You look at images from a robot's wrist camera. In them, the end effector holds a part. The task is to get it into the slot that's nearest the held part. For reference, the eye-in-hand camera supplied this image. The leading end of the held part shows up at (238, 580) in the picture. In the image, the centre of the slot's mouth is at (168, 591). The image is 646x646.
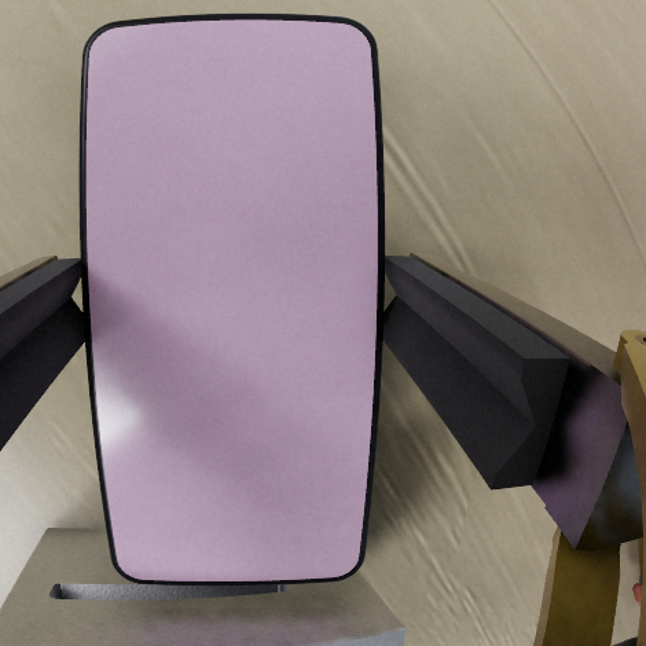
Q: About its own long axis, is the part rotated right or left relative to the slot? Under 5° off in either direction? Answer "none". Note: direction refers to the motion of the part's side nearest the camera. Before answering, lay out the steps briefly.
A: Across its leading end, its midline runs from (129, 578) to (347, 575)
Matched to the slot, that would run from (127, 587) to (344, 567)
So it's rolled about 8° left
Answer: left
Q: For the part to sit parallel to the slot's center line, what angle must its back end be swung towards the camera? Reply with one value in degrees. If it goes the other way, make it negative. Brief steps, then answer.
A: If it were straight, the part would be seen about 60° from end-on
It's seen about 52° from end-on
Its back end leans 60 - 52 = 8° towards the camera, so its leading end points away from the camera
Answer: -8
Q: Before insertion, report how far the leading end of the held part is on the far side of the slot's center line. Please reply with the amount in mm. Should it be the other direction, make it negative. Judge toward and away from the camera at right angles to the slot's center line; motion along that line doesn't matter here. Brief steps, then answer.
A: Leading end at (238, 580), slot at (168, 591)
Gap along the axis ≈ 7.3 mm
Pushed straight in, it lands at (238, 600)
Its miss has a component of 11.3 px towards the camera
Scale that way ≈ 1.63 px/mm
Offset = 11.3 / 1.63 = 6.9 mm
Answer: -6.9
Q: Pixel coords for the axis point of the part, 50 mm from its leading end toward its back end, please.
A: (235, 424)
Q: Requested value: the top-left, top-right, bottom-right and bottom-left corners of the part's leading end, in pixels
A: (131, 570), (345, 568), (350, 583), (126, 585)
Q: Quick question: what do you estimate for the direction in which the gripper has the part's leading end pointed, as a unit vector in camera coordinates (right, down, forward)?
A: [0.01, 0.98, 0.21]
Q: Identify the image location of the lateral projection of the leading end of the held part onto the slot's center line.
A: (167, 571)
